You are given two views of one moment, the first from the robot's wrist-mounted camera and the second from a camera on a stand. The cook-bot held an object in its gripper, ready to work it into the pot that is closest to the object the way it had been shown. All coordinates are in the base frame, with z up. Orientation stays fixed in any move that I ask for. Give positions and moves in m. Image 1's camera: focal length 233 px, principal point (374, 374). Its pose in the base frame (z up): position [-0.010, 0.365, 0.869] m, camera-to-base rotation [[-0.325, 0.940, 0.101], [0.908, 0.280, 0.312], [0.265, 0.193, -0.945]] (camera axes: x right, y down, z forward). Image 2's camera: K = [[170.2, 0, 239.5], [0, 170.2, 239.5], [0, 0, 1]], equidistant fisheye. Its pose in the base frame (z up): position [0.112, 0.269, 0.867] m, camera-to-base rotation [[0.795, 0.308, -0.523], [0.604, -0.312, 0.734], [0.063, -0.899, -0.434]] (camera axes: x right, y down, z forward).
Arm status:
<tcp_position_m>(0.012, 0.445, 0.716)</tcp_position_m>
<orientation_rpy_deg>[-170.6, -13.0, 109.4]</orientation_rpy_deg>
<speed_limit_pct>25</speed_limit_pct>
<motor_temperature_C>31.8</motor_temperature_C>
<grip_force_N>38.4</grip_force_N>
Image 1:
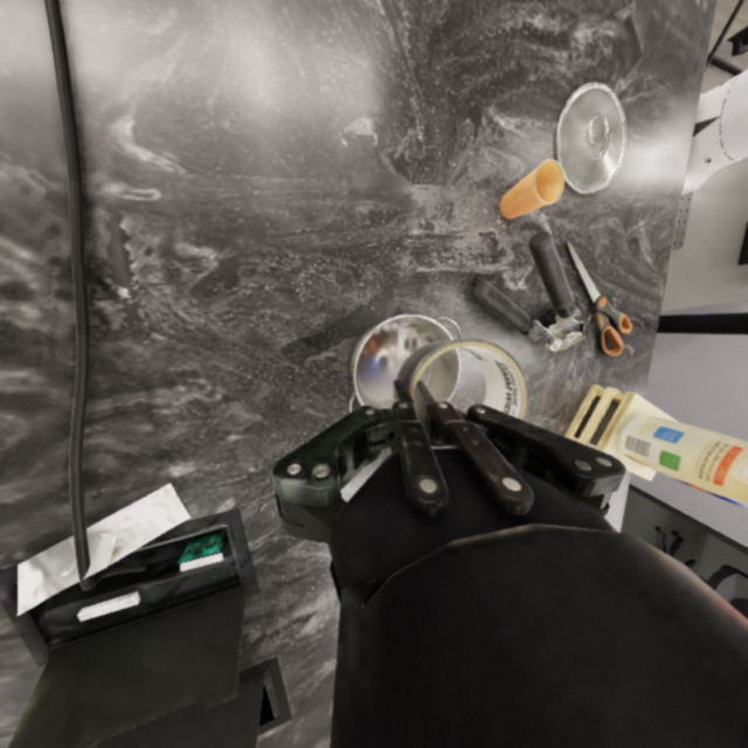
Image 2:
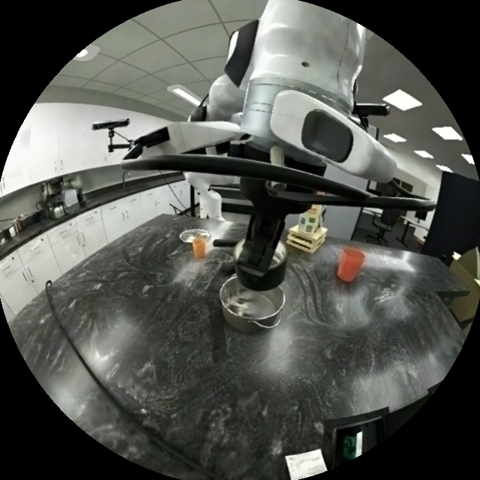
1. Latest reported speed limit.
25%
